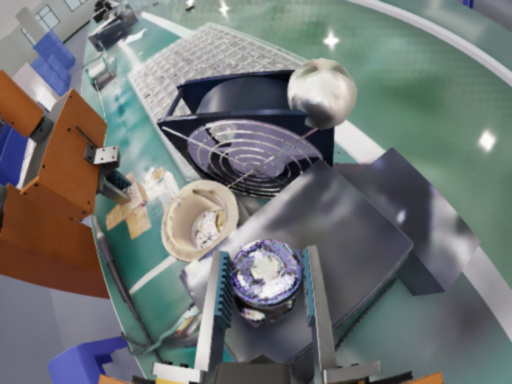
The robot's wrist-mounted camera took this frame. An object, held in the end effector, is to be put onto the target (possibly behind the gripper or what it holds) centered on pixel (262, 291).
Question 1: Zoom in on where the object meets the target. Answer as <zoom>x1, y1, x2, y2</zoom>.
<zoom>190, 210, 350, 370</zoom>
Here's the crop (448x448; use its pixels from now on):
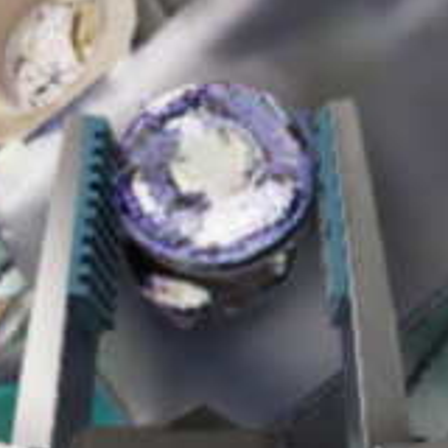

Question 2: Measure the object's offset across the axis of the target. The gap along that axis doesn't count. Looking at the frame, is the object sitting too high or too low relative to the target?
Too high

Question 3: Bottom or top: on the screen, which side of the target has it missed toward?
top

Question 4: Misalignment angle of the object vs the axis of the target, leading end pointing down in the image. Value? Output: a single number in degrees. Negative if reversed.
15

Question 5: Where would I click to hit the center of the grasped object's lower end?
[215, 182]

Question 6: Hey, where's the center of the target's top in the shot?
[203, 229]

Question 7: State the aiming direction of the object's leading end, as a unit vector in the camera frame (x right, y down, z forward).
[0.12, 0.65, 0.75]

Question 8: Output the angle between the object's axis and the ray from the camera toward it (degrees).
21

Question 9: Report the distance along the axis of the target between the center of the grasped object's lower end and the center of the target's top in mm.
Can't tell exactly from nearly end-on: about 0 to 17 mm. A side view would help.

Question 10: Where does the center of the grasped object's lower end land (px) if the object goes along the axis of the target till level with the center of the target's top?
[222, 185]

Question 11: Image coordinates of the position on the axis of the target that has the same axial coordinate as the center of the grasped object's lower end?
[196, 227]
